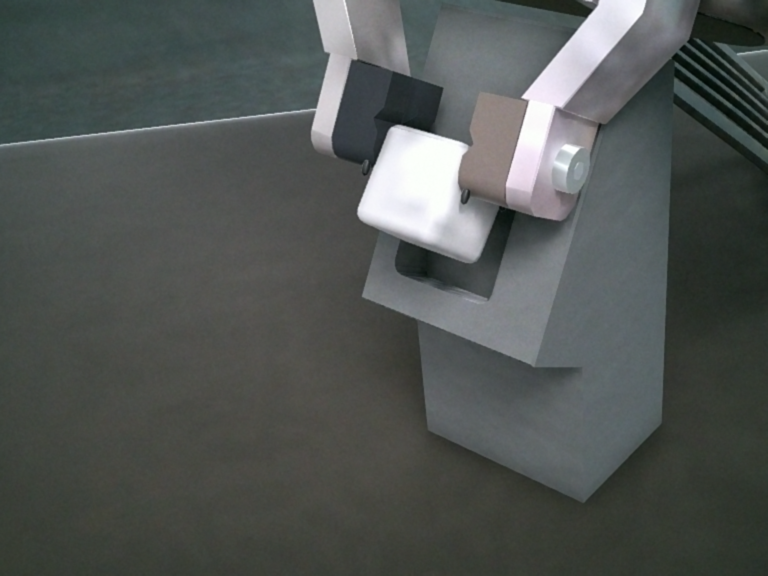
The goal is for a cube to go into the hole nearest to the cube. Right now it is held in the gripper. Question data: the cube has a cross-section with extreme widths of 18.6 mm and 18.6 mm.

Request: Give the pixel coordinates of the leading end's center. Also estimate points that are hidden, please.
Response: [460, 208]

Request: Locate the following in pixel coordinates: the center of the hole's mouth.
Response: [455, 229]

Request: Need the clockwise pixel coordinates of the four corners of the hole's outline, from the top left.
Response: [423, 154], [523, 184], [488, 307], [391, 271]

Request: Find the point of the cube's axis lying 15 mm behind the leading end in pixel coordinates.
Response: [417, 185]

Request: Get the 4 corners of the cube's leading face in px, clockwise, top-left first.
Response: [440, 151], [517, 173], [480, 267], [405, 241]

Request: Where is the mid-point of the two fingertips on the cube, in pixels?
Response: [434, 186]

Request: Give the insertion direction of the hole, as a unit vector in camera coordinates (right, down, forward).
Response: [0.61, 0.05, 0.79]

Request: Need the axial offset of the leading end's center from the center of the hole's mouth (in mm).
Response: 3.2 mm

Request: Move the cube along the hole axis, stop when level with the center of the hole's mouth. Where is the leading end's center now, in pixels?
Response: [469, 210]

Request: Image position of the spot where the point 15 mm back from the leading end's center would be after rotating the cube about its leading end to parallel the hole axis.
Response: [412, 199]

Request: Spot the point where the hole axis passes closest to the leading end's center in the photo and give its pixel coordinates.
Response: [445, 227]

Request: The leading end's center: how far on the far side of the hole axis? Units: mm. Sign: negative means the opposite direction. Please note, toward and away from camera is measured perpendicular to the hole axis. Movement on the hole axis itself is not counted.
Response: -2.5

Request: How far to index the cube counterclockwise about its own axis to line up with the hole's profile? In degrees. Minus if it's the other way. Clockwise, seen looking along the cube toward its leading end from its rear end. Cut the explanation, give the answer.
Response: 0

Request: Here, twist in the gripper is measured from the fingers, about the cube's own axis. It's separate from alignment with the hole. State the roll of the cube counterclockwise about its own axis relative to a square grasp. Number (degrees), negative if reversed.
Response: -1

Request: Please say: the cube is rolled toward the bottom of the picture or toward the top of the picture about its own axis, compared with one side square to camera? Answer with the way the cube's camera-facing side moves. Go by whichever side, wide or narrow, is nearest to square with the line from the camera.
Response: Up

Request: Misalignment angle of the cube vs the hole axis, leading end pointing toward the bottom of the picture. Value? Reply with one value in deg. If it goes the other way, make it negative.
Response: +10
